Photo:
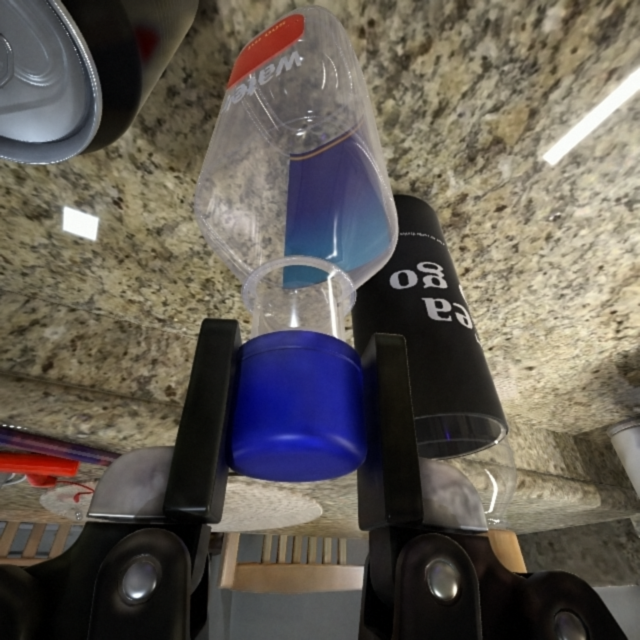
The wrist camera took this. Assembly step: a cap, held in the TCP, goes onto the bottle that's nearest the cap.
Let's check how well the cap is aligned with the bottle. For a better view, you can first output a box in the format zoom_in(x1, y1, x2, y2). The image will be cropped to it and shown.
zoom_in(150, 230, 410, 490)
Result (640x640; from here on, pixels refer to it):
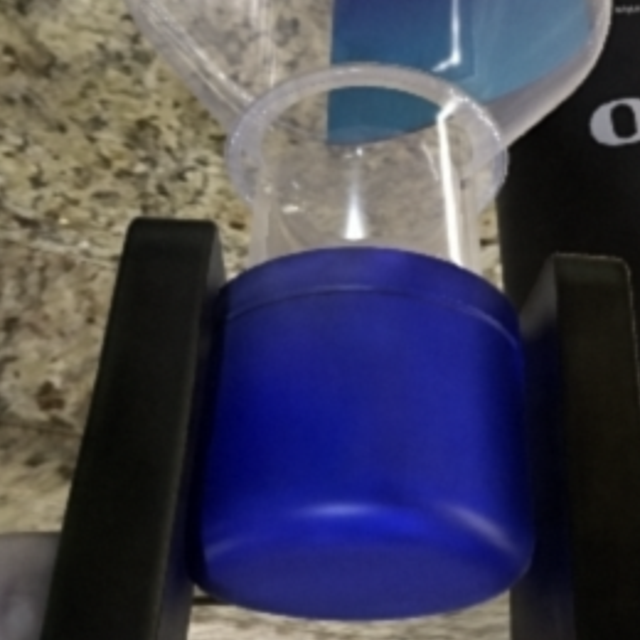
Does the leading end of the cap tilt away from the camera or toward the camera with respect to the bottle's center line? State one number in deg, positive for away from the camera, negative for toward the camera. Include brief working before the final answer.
If it were straight, the cap would be seen about 60° from end-on
It's seen about 60° from end-on
Its rear end leans 60 - 60 = 0°
Answer: 0
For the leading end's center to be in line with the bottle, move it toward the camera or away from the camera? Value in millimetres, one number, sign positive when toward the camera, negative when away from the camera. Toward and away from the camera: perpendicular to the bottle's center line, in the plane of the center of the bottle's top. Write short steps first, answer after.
Leading end at (362, 335), bottle at (364, 308)
Gap along the axis ≈ 5.9 mm
Pushed straight on, it lands at (363, 284)
Its miss has a component of 23.2 px toward the camera
Scale that way ≈ 5.21 px/mm
Offset = 23.2 / 5.21 = 4.5 mm
Answer: -4.5
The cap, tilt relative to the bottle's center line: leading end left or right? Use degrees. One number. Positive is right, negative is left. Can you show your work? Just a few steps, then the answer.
Leading end at (362, 335)
20 mm back along its center line: (356, 543)
If it were straight, that would be at (358, 542)
The difference has a component of 1.6 px left
At about 11.9 px/mm, that's 1.6 / 11.9 = 0.1 mm
Its rear end leans asin(0.1 / 20) = 0° that way
Answer: 0
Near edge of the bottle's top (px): (365, 236)
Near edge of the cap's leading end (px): (363, 244)
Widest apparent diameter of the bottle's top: 241 px
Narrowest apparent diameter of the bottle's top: 127 px
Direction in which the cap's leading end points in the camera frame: [-0.01, -0.80, 0.60]
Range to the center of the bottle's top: 9.6 cm
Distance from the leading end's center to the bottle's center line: 4.5 mm
